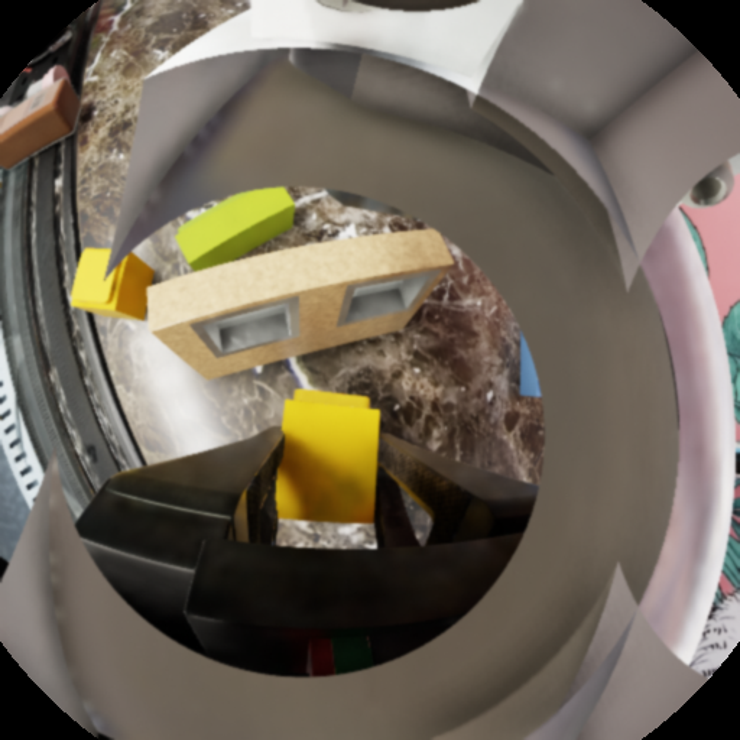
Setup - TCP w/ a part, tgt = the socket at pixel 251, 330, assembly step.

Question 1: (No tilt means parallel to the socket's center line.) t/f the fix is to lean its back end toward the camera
false

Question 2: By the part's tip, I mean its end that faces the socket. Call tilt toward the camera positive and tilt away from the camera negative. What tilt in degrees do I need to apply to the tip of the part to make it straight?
+3.5°

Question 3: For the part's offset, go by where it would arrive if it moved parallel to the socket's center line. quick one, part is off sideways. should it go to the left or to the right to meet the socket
to the left

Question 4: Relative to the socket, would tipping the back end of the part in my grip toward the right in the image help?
Yes
